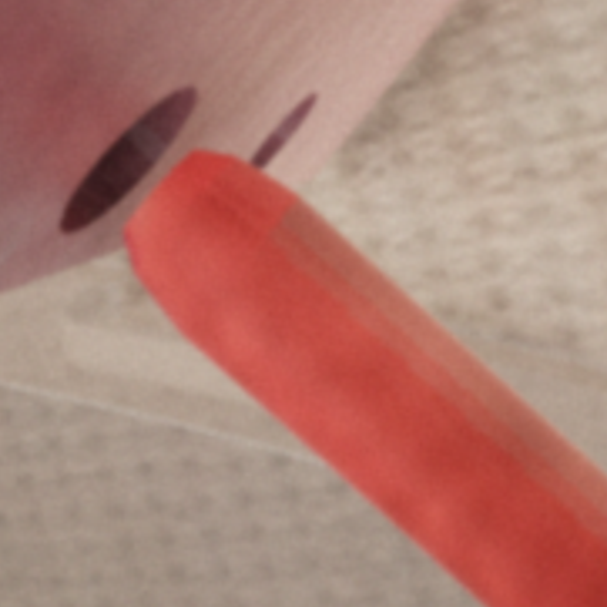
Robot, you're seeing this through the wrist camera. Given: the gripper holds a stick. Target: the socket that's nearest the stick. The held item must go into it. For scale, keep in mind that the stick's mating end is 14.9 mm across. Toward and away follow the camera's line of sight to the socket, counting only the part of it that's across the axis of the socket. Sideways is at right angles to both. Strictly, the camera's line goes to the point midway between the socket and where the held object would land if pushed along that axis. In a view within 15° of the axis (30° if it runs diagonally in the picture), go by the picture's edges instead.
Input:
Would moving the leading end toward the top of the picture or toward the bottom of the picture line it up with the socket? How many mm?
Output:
Up, 0.2 mm
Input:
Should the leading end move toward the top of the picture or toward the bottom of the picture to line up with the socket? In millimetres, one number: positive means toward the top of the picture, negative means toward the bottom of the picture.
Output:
0.2
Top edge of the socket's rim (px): (196, 89)
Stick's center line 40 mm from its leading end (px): (520, 525)
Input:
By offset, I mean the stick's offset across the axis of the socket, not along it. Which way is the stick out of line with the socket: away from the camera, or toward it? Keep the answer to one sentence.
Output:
It is out of line away from the camera.
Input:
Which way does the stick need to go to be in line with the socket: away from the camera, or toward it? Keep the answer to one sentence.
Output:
It needs to go toward the camera.
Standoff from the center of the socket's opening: 2.7 mm
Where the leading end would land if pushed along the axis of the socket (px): (137, 168)
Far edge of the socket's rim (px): (146, 174)
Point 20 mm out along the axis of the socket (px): (315, 327)
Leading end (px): (159, 188)
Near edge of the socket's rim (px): (113, 143)
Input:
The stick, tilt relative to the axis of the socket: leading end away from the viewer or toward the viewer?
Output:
Toward
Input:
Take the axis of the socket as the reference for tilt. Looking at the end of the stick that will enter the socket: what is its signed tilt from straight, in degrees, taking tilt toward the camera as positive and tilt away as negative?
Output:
7°
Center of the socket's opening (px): (131, 159)
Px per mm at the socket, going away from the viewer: 2.9
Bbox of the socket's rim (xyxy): [59, 86, 197, 234]
